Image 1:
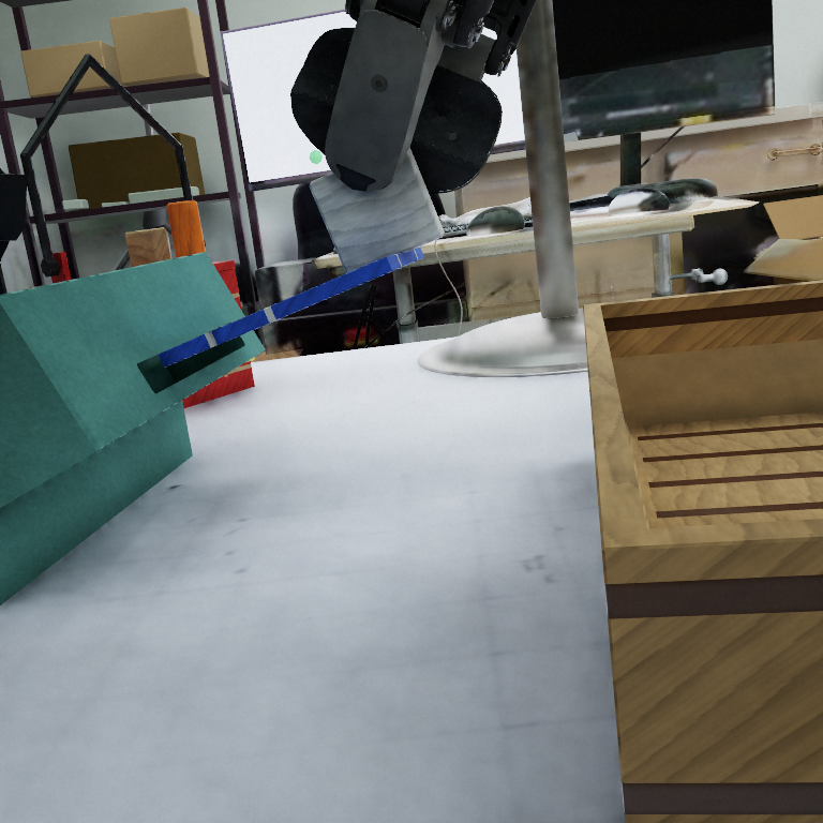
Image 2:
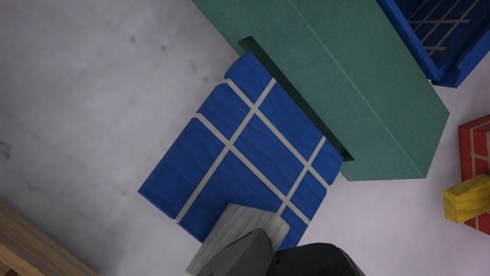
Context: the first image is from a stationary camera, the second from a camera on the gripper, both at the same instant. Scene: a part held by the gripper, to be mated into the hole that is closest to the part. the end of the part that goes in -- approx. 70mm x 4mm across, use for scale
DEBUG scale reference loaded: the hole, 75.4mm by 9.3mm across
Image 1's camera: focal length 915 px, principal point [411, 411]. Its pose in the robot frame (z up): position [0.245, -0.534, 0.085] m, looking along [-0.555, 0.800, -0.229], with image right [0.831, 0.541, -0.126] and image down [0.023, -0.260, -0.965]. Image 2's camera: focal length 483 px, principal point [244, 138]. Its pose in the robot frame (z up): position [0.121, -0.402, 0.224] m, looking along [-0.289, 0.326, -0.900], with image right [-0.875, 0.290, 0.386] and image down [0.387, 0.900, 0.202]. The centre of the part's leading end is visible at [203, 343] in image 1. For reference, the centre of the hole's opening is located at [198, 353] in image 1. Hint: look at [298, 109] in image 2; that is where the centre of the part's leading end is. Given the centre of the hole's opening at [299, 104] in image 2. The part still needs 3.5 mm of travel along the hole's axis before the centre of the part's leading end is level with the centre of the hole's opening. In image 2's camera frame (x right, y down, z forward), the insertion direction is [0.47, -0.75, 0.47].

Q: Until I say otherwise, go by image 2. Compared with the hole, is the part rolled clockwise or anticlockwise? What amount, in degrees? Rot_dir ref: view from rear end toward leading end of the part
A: 1° clockwise
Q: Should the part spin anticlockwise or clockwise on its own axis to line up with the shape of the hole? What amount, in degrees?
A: 1° anticlockwise
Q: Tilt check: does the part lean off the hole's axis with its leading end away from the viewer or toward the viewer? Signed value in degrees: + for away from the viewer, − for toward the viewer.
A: -7
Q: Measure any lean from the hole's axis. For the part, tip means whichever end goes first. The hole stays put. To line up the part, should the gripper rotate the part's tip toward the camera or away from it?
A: Rotate the tip 7° away from the camera.
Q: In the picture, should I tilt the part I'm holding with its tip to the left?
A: Yes
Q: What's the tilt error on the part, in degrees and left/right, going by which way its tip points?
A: 3° right
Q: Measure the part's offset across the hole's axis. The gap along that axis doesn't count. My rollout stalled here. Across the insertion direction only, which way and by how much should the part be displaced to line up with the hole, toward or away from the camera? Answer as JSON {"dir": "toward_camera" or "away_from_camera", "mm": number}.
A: {"dir": "away_from_camera", "mm": 1.7}
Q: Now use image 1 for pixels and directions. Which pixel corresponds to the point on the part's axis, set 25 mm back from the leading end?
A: [276, 312]
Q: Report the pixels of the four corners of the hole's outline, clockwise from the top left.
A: [135, 364], [231, 321], [245, 345], [155, 394]
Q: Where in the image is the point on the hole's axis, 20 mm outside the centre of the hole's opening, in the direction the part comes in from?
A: [251, 321]
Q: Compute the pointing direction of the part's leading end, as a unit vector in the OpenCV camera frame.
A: [-0.91, 0.35, 0.20]
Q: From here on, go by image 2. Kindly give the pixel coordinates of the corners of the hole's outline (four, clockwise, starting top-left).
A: [236, 41], [251, 35], [355, 160], [339, 161]
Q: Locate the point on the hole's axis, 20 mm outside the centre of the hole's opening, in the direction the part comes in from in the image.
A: [279, 140]
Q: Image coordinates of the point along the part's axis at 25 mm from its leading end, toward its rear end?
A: [267, 156]
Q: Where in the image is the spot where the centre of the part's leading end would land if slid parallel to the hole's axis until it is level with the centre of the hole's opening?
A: [301, 103]
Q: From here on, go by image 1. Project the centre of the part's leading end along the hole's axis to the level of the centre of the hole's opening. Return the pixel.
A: [194, 349]
